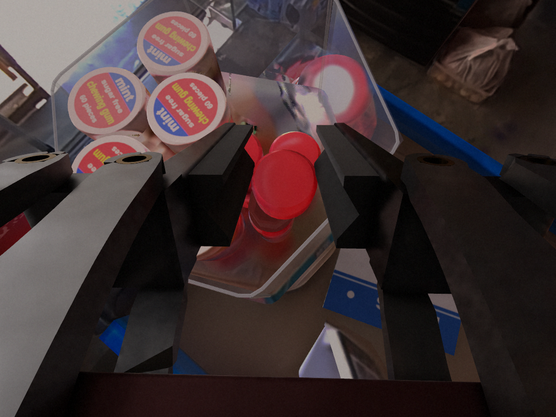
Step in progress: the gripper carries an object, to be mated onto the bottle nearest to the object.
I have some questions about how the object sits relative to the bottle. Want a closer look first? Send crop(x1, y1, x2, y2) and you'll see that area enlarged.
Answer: crop(210, 140, 340, 270)
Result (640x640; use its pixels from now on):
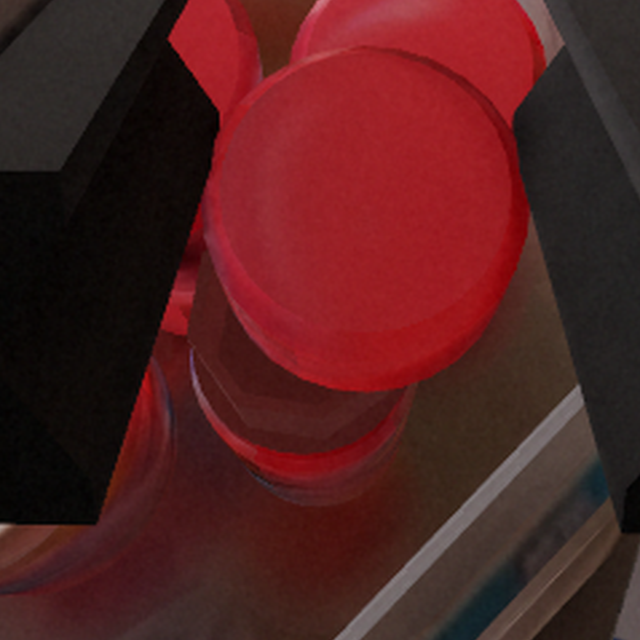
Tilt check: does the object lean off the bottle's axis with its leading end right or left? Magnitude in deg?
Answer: 0°
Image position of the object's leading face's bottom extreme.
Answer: [365, 393]
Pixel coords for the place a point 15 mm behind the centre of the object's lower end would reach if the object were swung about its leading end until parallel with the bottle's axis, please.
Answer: [365, 205]
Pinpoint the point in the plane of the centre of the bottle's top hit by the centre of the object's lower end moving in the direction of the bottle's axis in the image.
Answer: [363, 270]
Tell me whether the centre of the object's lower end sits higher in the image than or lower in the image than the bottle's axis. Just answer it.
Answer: higher
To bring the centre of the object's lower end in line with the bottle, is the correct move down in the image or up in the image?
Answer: down
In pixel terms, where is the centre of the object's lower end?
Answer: [364, 249]
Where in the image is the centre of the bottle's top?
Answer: [296, 310]
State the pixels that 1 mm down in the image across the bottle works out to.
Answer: 9.2
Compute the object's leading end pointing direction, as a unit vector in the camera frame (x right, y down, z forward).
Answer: [0.02, 0.20, 0.98]
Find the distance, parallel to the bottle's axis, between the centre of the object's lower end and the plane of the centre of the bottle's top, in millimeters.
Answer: Unclear when looking along the axis: about 6 to 21 mm. A look from the side would help.
